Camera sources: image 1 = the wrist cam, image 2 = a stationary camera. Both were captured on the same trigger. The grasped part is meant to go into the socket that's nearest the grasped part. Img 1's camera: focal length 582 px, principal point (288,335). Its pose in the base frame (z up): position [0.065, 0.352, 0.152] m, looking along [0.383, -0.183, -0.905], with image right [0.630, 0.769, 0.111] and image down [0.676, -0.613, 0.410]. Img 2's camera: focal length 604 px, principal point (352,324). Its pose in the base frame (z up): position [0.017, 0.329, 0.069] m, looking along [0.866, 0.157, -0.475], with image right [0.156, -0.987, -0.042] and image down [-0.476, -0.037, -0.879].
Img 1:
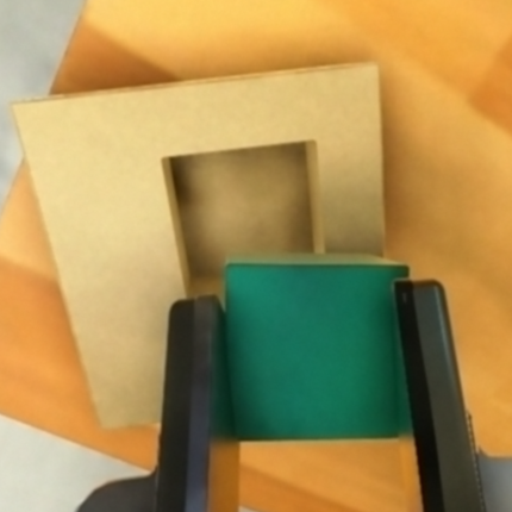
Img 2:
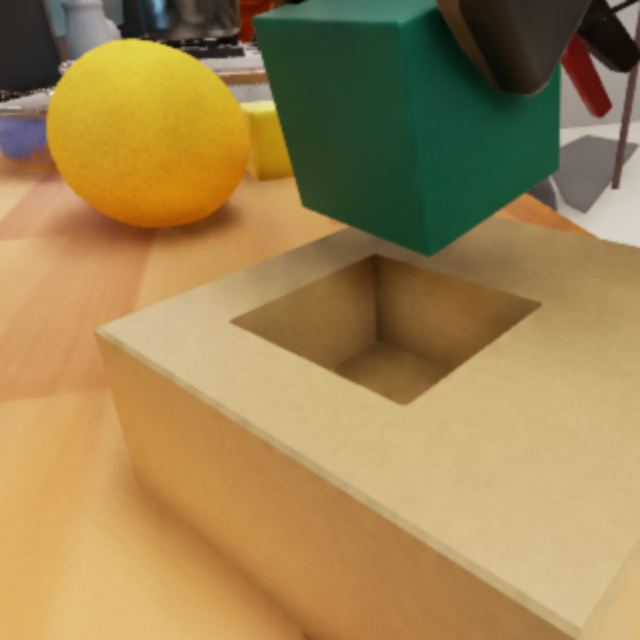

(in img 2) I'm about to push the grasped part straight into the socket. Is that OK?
No. Tilt the grasped part's tail end 8 degrees to the right and 10 degrees away from the viewer, pivoting on its leading end. Roll it 8 degrees anticlockwise, as seen from its tail end. Move the grasped part 6 mm to the left and 19 mm toward the viewer. Then guide it straight in.

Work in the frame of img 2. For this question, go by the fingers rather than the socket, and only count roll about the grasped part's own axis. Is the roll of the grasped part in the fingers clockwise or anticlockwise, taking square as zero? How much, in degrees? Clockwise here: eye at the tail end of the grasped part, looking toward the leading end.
6 degrees clockwise
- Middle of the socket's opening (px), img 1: (248,225)
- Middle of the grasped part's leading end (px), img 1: (297,323)
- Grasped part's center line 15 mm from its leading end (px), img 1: (306,337)
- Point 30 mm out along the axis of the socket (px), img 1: (257,268)
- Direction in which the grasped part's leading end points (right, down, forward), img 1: [-0.09, -0.20, 0.98]
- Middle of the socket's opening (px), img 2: (386,312)
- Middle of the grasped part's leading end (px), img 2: (426,190)
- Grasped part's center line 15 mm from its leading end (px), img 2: (413,95)
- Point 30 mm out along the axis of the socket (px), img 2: (382,85)
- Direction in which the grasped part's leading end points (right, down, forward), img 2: [0.19, 0.78, 0.60]
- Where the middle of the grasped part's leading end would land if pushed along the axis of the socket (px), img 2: (425,259)
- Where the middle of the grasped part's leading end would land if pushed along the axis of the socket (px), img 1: (290,302)
